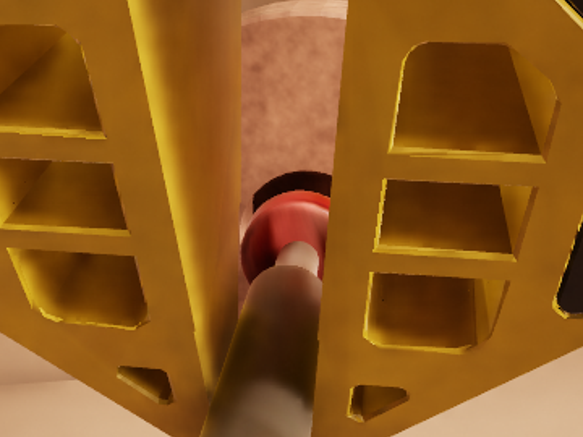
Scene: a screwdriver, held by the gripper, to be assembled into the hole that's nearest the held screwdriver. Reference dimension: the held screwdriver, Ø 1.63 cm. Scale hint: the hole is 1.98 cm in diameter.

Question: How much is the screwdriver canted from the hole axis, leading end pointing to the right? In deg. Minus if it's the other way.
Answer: -1
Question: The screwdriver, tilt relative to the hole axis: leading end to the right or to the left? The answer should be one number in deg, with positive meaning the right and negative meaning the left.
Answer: -1
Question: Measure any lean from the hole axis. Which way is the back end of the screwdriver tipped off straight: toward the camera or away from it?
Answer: The back end is tipped away from the camera.
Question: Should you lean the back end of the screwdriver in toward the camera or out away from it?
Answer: toward
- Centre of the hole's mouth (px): [306, 236]
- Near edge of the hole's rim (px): [324, 172]
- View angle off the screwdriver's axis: 21°
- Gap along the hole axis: 4.5 mm
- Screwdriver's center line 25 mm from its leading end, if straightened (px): [284, 307]
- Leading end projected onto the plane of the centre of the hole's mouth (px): [304, 233]
